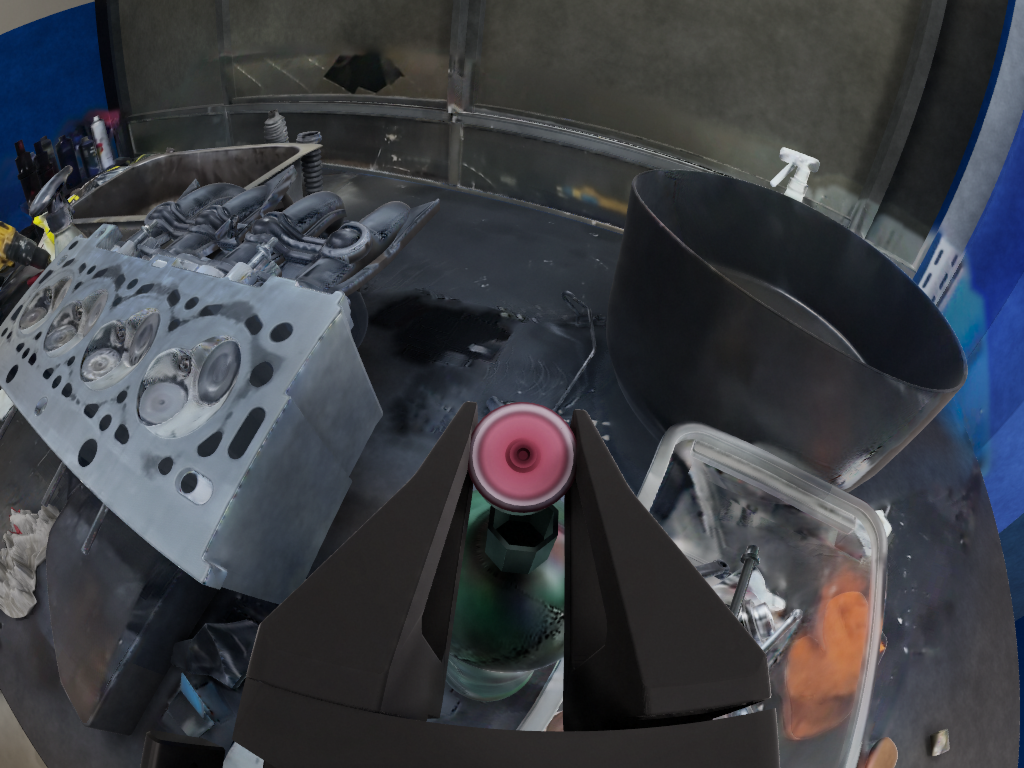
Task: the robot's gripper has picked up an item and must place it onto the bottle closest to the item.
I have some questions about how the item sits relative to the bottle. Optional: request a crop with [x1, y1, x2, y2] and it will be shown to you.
[400, 330, 690, 620]
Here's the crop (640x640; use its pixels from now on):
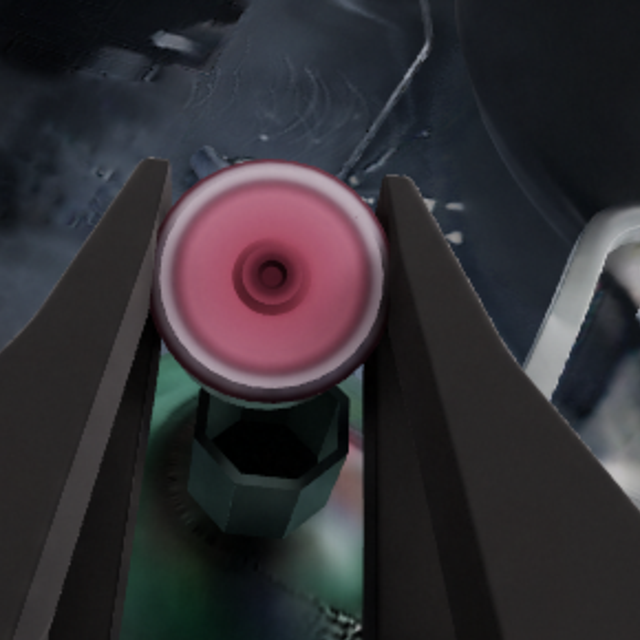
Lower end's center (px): [266, 303]
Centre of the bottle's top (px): [273, 418]
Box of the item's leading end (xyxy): [161, 202, 371, 408]
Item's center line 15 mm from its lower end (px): [270, 284]
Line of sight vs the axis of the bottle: 28°
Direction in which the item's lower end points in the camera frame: [-0.01, 0.32, 0.95]
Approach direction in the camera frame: [-0.10, 0.70, 0.71]
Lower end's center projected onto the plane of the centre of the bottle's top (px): [256, 349]
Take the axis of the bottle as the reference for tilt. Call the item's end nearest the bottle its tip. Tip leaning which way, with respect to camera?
Away from the camera.
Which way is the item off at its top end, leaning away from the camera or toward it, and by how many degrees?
Toward the camera, 26°
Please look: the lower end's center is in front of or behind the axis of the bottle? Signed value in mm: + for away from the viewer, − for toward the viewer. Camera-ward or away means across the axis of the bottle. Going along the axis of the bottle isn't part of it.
9
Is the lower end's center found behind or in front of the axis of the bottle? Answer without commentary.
Behind
